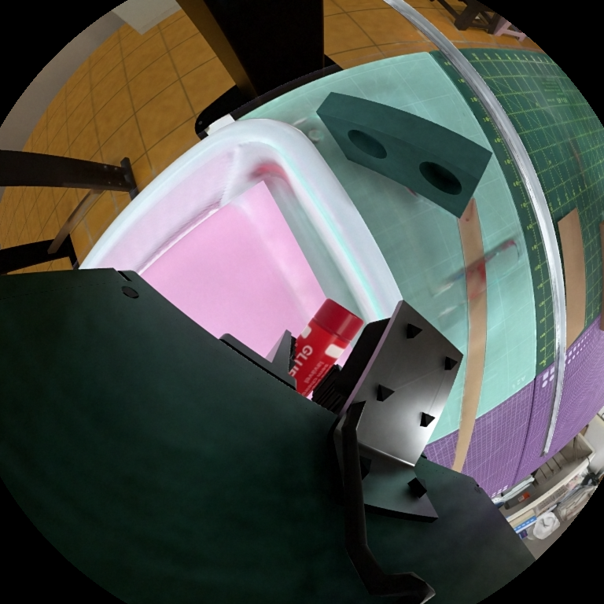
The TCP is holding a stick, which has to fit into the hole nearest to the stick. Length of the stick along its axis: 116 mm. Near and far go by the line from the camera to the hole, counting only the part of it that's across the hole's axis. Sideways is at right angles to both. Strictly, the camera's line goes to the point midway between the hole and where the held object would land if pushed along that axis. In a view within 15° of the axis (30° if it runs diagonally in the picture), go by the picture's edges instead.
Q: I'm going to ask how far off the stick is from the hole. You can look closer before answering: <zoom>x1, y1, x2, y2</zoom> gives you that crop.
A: <zoom>150, 130, 520, 500</zoom>
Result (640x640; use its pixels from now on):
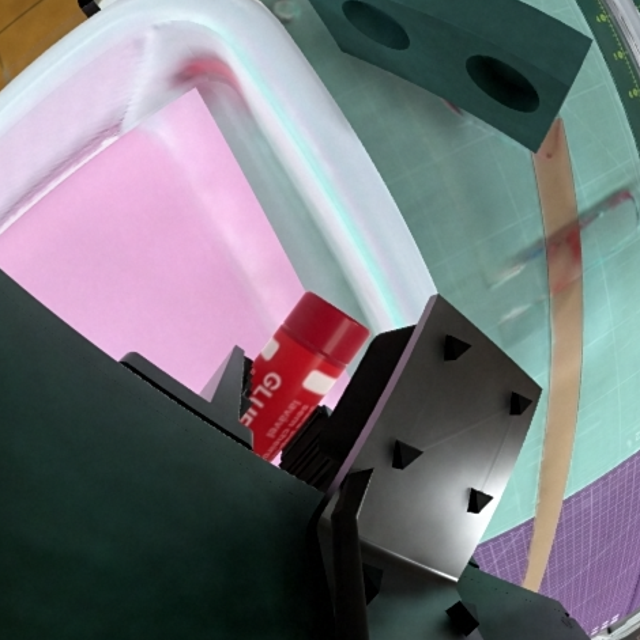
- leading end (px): [339, 310]
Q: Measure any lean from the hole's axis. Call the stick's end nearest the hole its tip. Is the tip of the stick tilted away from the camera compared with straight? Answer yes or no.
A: yes
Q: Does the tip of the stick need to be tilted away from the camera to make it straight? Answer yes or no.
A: no
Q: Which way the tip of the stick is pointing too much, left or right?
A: It points too much to the left.
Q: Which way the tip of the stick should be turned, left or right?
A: It should be turned to the right.
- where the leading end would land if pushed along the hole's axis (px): [489, 76]
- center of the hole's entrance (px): [502, 84]
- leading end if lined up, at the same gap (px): [352, 319]
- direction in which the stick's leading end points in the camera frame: [0.55, -0.84, -0.06]
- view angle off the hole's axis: 64.2 deg
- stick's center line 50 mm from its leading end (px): [260, 426]
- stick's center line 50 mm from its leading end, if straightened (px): [265, 414]
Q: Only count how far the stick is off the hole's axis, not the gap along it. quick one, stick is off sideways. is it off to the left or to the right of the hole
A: to the left
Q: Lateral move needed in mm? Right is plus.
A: 5.2 mm
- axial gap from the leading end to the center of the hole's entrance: 98.4 mm
